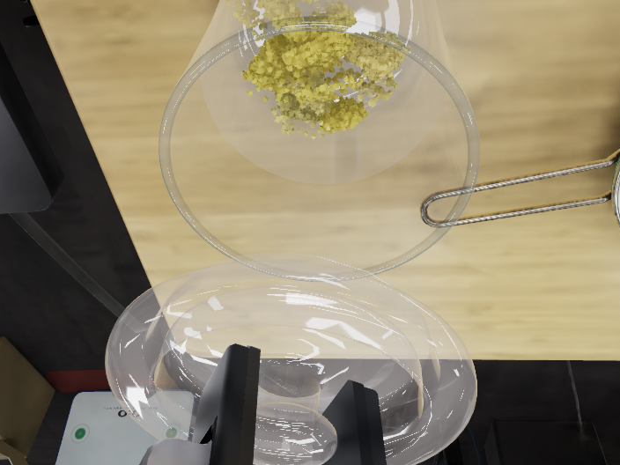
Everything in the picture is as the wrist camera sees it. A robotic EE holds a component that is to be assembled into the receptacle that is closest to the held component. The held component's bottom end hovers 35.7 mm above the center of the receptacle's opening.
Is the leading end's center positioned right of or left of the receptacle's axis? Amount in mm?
Left, 2.4 mm

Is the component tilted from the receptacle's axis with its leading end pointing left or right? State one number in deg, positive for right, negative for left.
1

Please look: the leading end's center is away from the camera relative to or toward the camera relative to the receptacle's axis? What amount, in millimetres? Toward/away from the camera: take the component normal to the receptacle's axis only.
Away, 28.1 mm

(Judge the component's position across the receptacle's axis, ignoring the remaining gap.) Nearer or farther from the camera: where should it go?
nearer
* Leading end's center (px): x=293, y=345
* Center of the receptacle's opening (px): x=316, y=178
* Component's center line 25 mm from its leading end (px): x=283, y=434
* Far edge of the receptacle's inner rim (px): x=307, y=277
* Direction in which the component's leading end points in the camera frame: [0.09, -0.71, 0.70]
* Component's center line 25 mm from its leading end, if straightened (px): x=285, y=434
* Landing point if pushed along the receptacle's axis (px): x=301, y=249
